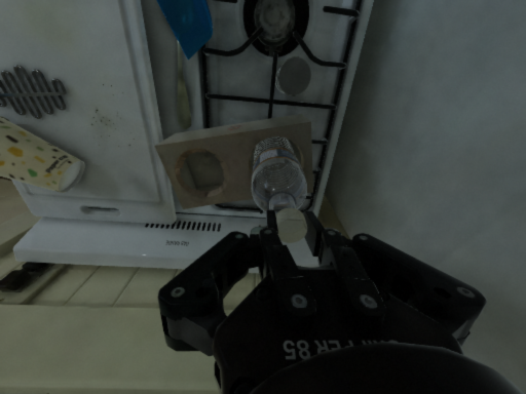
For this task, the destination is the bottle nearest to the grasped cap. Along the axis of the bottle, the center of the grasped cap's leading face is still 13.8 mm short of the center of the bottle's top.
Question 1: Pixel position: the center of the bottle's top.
(282, 210)
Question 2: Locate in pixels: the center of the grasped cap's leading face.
(289, 221)
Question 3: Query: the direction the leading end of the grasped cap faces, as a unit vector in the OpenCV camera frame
[-0.02, -0.46, 0.89]
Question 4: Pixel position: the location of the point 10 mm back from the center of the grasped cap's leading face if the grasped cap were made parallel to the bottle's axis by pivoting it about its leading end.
(290, 228)
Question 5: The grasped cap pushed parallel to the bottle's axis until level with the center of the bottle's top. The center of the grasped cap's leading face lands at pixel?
(287, 212)
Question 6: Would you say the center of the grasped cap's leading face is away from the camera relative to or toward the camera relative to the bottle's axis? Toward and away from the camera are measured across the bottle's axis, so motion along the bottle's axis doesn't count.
away
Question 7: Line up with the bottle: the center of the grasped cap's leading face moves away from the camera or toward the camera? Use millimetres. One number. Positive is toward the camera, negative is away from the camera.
+3
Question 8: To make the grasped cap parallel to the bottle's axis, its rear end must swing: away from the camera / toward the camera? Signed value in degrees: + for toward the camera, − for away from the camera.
-1.9
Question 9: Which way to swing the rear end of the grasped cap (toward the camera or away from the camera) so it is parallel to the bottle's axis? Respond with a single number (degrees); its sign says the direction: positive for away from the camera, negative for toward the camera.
+1.9
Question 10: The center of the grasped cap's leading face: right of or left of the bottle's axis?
right
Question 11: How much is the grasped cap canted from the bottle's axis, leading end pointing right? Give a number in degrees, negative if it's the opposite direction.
-1.3
